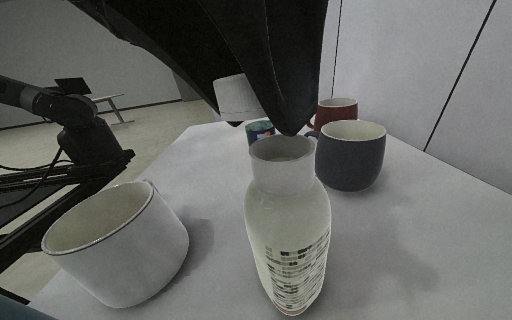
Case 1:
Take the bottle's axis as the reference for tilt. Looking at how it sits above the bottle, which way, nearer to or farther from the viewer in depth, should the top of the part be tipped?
Toward the viewer

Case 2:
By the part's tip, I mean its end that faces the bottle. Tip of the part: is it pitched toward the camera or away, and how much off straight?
Toward, 4°

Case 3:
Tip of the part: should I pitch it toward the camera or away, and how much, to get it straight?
Away, 4°

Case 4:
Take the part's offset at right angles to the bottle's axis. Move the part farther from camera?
No

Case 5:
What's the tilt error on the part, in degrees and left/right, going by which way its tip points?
2° right

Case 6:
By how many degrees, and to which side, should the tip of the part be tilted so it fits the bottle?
2° to the left

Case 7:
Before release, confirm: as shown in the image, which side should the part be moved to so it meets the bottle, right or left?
Right

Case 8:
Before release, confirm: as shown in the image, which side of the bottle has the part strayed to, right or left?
Left

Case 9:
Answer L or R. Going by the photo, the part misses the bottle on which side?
L
